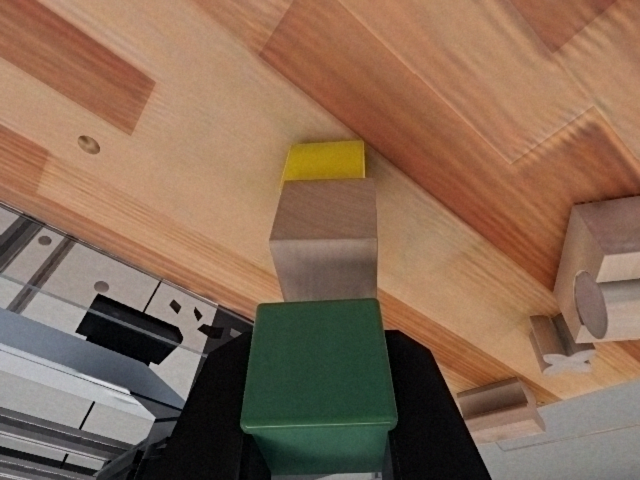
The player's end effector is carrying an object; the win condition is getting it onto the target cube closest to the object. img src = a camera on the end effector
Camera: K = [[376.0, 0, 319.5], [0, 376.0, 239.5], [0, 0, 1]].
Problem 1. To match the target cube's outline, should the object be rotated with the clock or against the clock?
against
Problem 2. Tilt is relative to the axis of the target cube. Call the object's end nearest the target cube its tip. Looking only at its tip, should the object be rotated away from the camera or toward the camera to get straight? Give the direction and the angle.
Toward the camera, 2°
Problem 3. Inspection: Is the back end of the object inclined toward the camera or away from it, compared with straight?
The back end is inclined 2° toward the camera.
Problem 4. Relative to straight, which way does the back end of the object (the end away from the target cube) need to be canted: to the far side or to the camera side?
Far side
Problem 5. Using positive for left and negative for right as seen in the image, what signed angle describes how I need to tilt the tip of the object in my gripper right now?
-5°
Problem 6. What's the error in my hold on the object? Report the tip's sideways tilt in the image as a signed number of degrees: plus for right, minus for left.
-5°
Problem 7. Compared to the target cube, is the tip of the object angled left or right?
Left.
